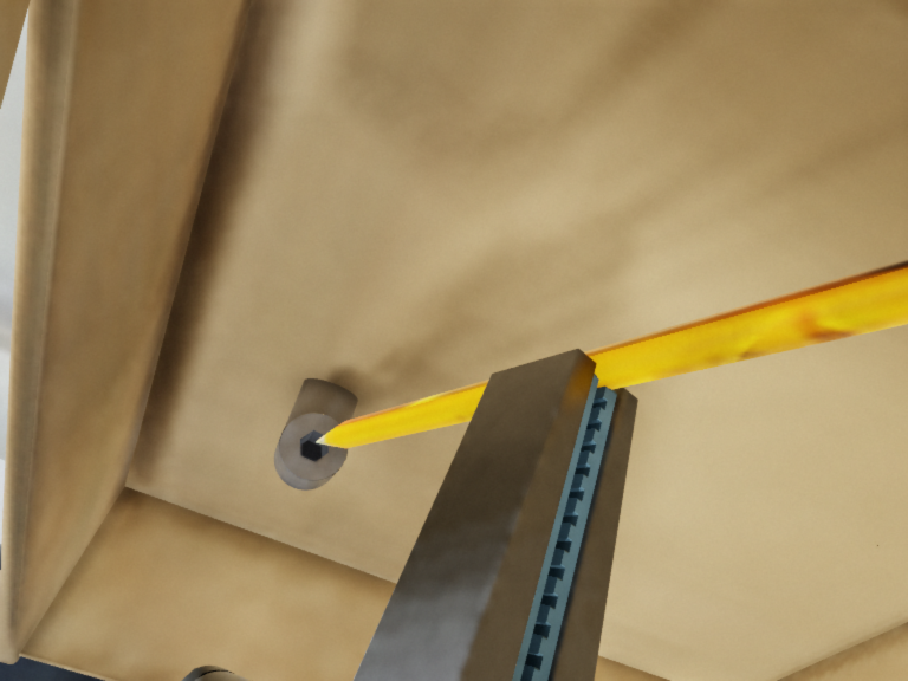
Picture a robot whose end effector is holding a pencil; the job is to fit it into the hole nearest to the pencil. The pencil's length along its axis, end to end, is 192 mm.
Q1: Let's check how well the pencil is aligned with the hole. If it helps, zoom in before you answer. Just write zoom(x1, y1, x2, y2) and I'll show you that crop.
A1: zoom(280, 370, 400, 490)
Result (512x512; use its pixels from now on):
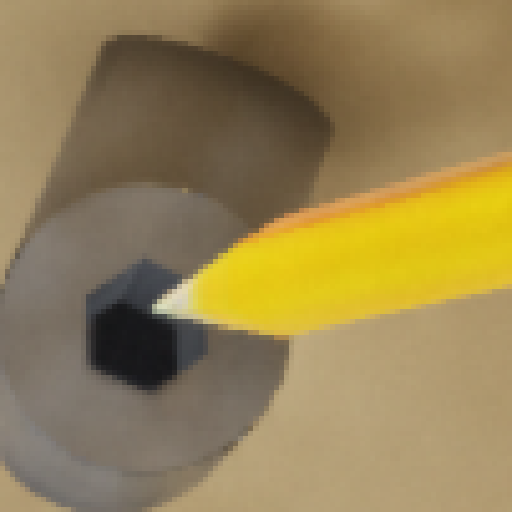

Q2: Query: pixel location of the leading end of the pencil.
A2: [155, 308]

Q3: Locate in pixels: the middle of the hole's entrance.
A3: [146, 325]

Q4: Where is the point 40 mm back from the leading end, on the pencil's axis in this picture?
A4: [441, 235]

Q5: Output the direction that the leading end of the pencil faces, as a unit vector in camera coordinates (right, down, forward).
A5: [-0.60, 0.23, 0.76]

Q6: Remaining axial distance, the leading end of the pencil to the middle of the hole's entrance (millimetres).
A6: Hard to tell from nearly end-on: roughly 0 to 9 mm. A side view would help.

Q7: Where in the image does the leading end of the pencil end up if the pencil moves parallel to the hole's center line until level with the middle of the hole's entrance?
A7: [144, 326]

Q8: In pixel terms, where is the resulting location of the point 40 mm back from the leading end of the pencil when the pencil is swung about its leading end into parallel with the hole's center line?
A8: [245, 165]

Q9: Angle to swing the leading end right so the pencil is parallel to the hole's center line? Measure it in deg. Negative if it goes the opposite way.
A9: 19

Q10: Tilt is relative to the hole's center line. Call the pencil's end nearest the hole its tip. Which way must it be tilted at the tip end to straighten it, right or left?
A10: right

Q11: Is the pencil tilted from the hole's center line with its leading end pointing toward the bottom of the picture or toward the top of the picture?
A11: Up

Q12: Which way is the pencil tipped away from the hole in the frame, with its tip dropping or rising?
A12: rising

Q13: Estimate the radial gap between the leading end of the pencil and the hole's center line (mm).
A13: 0.1 mm
